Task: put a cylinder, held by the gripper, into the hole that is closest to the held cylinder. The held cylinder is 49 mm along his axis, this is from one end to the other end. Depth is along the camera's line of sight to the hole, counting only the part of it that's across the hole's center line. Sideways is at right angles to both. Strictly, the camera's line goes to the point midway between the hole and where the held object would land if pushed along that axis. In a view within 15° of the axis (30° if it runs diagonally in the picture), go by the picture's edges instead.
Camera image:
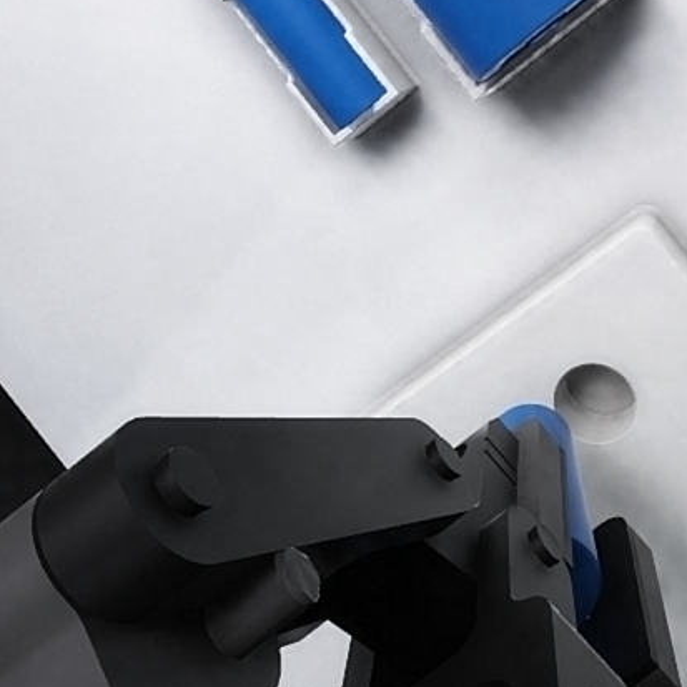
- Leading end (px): [529, 444]
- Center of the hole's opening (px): [594, 403]
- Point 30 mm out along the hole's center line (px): [569, 474]
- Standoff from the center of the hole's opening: 19.6 mm
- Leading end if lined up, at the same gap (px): [579, 447]
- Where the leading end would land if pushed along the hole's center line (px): [549, 401]
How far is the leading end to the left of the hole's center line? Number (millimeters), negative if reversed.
8.7
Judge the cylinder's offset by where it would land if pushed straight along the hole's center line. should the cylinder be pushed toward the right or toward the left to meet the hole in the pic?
toward the right
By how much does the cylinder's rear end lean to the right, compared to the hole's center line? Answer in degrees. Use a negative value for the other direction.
13
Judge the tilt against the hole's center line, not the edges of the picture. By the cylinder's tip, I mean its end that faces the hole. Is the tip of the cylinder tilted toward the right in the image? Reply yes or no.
no
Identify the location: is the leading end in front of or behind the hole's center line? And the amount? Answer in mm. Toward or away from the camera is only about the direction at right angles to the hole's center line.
3.4 mm behind
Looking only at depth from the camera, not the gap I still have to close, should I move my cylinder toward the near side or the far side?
Toward the near side.
